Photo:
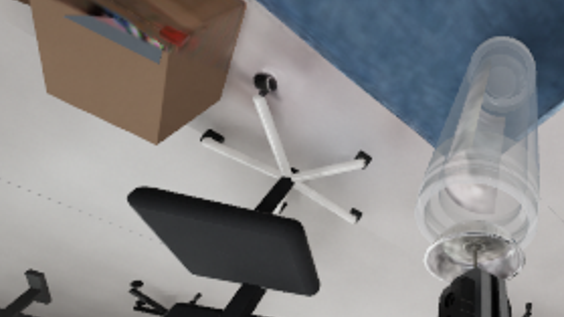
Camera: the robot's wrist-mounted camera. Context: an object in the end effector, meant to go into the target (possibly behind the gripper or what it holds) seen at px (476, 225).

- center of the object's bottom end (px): [475, 238]
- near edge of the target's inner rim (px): [482, 184]
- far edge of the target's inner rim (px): [471, 257]
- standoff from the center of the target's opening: 6 mm
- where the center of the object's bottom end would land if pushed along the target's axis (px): [476, 229]
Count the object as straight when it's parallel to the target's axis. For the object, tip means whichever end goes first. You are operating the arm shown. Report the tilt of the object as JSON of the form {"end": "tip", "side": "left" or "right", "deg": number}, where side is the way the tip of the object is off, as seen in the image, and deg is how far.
{"end": "tip", "side": "left", "deg": 6}
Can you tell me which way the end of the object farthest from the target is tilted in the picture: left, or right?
Right
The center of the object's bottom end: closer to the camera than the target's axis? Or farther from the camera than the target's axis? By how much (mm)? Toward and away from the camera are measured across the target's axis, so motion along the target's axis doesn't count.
3 mm farther
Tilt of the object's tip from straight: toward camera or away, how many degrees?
Toward, 4°
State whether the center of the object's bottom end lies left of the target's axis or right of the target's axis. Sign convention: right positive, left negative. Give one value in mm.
1
